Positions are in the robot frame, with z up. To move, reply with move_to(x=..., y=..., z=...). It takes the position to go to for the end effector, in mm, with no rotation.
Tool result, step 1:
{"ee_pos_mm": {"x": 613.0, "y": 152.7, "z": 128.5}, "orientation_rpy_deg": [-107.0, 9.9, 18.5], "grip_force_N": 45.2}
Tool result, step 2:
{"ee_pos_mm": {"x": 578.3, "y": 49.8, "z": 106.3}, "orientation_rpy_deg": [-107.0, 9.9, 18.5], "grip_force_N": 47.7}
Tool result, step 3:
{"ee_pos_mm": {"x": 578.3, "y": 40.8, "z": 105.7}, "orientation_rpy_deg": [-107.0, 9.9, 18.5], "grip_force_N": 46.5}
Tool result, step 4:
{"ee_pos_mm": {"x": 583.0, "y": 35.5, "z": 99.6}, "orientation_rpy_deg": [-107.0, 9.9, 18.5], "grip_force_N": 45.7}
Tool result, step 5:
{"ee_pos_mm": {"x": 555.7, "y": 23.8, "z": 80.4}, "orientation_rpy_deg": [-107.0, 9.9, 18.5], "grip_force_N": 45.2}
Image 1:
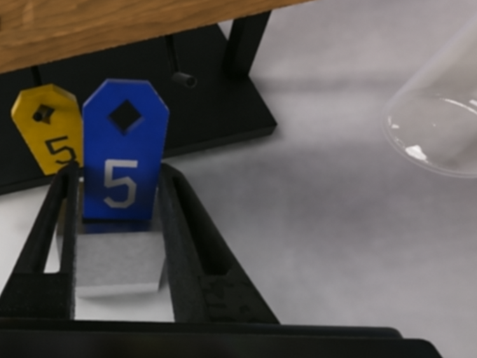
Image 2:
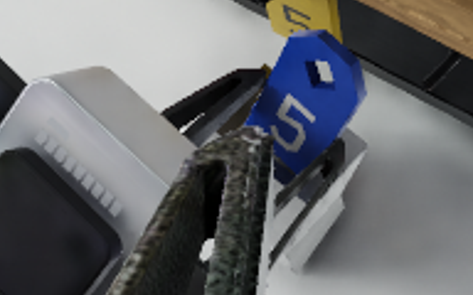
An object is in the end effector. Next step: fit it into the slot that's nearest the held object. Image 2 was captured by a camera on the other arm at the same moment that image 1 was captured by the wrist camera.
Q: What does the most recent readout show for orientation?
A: [-107.0, 9.9, 18.5]
